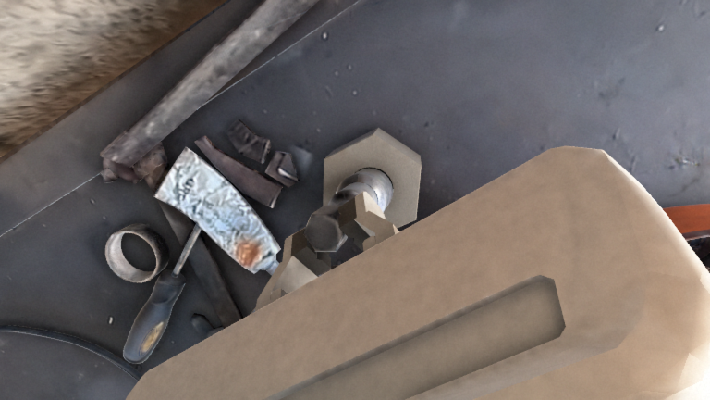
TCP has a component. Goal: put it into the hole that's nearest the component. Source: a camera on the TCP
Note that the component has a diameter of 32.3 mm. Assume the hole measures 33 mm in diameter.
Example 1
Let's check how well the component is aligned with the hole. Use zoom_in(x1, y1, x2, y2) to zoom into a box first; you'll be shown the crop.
zoom_in(310, 160, 450, 300)
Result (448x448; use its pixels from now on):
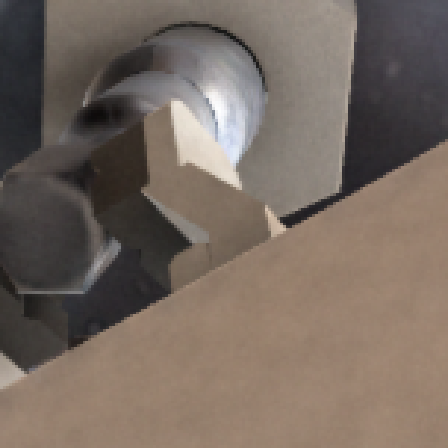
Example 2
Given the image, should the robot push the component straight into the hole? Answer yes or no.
No. Swing the component's rear end 7 degrees to the right and 3 degrees away from the viewer, pivoting on its leading end. Then slide it straight in.
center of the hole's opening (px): [193, 94]
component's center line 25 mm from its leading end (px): [170, 119]
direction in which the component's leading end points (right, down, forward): [0.22, -0.19, 0.96]
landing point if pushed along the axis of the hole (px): [194, 95]
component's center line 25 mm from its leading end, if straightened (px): [180, 131]
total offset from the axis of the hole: 0.3 mm
